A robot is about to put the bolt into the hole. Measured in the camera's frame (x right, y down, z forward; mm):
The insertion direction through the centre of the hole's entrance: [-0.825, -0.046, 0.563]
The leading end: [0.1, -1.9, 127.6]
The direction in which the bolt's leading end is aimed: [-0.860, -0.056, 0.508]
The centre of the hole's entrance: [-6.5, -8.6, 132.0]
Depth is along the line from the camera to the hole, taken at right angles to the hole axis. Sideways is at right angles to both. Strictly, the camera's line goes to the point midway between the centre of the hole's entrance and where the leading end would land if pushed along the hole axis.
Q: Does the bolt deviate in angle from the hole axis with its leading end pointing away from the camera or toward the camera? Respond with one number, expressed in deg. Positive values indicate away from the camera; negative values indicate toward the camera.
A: -3.7
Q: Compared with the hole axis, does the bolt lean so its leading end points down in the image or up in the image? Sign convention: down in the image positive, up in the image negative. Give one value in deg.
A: -0.7
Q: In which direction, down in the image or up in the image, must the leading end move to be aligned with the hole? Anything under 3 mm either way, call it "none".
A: up
